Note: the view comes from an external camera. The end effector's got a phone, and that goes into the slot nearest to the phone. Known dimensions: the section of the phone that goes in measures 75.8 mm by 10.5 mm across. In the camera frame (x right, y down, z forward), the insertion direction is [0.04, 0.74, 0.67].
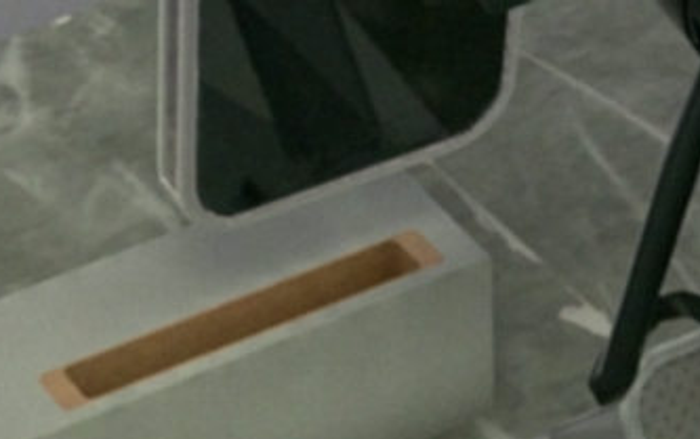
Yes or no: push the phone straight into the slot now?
No. Tilt the phone's back end 4° left and 4° away from the camera, pivoting on its bottom. Shift the phone 20.0 mm left and 7.5 mm towards the camera. Then push it straight in.
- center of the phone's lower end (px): (336, 175)
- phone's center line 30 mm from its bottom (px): (342, 58)
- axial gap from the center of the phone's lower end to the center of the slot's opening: 28.5 mm
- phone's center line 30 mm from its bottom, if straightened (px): (330, 51)
